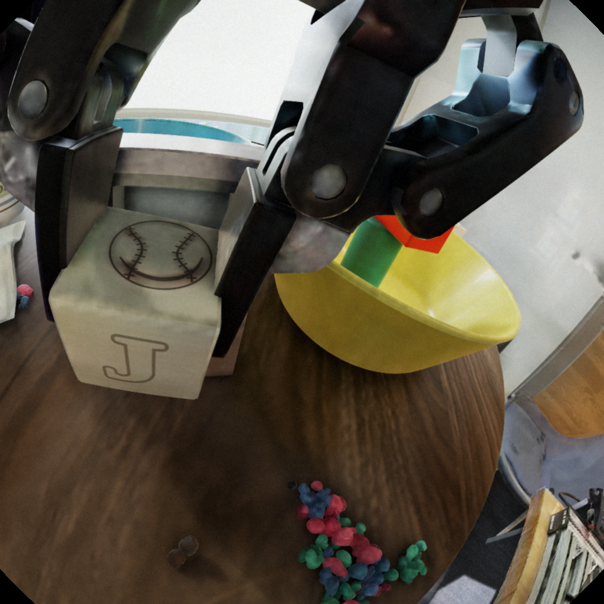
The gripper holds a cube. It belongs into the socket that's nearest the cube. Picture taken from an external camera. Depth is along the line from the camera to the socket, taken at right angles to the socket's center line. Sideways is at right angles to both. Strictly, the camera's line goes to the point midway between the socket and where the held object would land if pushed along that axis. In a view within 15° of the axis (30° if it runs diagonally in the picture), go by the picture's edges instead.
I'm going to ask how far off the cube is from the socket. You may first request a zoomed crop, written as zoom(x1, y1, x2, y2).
zoom(30, 170, 310, 450)
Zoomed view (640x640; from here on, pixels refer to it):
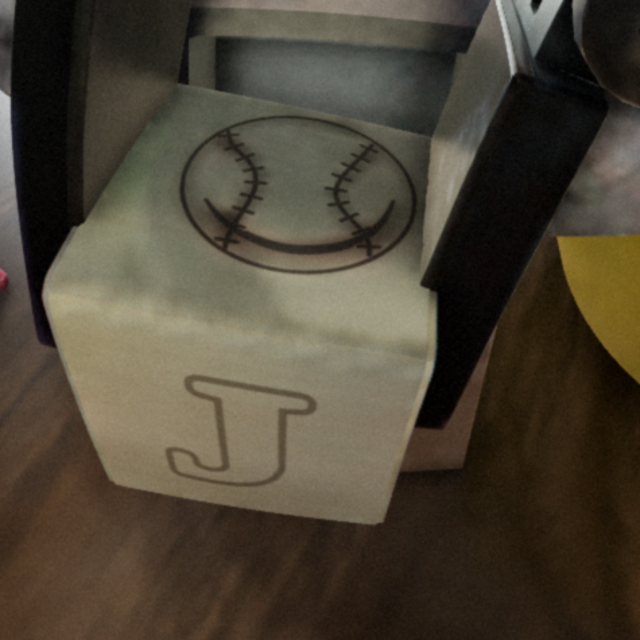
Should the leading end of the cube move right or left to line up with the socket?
Right
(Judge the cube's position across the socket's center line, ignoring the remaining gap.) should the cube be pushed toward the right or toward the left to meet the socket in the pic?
toward the right
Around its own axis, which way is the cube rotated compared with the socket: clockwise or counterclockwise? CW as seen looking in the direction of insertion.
Clockwise
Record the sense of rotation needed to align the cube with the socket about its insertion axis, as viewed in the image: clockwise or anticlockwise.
anticlockwise
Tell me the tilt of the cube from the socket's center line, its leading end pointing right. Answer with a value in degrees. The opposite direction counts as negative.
7
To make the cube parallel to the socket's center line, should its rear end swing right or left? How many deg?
7° right
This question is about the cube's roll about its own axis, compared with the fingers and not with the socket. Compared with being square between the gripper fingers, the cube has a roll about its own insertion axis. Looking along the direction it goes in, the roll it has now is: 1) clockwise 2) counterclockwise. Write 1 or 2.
2
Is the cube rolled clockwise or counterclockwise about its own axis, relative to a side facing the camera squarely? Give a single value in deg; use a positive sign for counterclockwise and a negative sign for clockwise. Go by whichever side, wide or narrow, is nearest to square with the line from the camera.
8
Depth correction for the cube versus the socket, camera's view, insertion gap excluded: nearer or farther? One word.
nearer
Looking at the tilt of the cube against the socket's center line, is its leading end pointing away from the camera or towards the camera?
Towards
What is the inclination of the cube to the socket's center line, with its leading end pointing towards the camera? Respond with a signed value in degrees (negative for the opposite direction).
4
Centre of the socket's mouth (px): (323, 170)
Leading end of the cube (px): (289, 214)
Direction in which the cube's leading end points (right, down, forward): [-0.18, -0.72, 0.66]
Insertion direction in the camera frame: [-0.32, -0.69, 0.65]
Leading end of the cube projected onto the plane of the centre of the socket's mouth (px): (293, 189)
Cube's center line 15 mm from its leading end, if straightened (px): (281, 304)
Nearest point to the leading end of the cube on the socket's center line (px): (321, 193)
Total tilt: 8°
